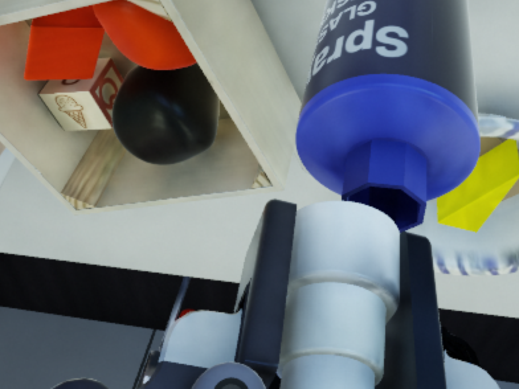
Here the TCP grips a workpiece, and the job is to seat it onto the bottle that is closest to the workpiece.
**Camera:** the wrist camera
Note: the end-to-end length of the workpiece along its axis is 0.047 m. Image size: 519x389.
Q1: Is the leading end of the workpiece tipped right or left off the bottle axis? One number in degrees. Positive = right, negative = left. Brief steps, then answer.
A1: Leading end at (341, 235)
30 mm back along its center line: (330, 369)
If it were straight, that would be at (324, 369)
The difference has a component of 6.0 px right
At about 5.15 px/mm, that's 6.0 / 5.15 = 1.2 mm
Its back end leans asin(1.2 / 30) = 2° that way, so its leading end points left
Answer: -2
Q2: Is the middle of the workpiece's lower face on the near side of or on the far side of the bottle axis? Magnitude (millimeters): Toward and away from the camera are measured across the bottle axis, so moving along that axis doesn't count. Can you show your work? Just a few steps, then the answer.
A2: Leading end at (341, 235), bottle at (383, 210)
Gap along the axis ≈ 9.6 mm
Pushed straight on, it lands at (345, 201)
Its miss has a component of 4.9 px to the near side
Scale that way ≈ 2.41 px/mm
Offset = 4.9 / 2.41 = 2.0 mm
Answer: 2.0 mm to the near side
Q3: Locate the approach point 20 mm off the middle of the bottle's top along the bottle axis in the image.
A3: (378, 285)
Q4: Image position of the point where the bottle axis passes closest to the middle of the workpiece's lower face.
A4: (380, 244)
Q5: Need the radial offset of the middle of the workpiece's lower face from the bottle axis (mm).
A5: 9.6
